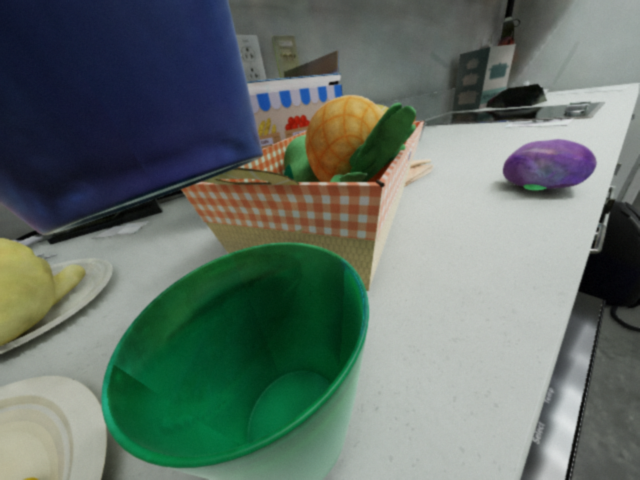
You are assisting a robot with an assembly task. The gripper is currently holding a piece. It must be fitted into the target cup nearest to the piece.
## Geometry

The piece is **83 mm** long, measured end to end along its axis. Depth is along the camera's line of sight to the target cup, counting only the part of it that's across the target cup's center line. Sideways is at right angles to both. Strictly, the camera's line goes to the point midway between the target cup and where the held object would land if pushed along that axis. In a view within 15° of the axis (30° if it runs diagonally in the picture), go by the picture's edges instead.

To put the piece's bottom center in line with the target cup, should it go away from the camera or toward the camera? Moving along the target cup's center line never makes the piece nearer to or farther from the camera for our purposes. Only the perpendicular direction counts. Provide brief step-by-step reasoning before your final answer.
Bottom at (173, 190), target cup at (246, 305)
Gap along the axis ≈ 39.3 mm
Pushed straight in, it lands at (224, 297)
Its miss has a component of 16.7 px away from the camera
Scale that way ≈ 1.82 px/mm
Offset = 16.7 / 1.82 = 9.2 mm
Answer: toward
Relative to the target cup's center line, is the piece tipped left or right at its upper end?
left
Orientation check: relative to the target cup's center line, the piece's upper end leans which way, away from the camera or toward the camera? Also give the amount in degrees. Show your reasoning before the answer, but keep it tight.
If it were straight, the piece would be seen about 79° from end-on
It's seen about 92° from end-on
Its upper end leans 92 - 79 = 13° away from the camera, so its bottom points toward the camera
Answer: away, 13°
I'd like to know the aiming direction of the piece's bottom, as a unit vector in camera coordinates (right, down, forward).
[0.33, 0.87, 0.36]
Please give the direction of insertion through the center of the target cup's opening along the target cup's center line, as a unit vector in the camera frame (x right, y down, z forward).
[0.14, 0.85, 0.50]
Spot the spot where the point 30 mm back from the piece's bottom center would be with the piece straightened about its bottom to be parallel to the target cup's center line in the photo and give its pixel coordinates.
(104, 46)
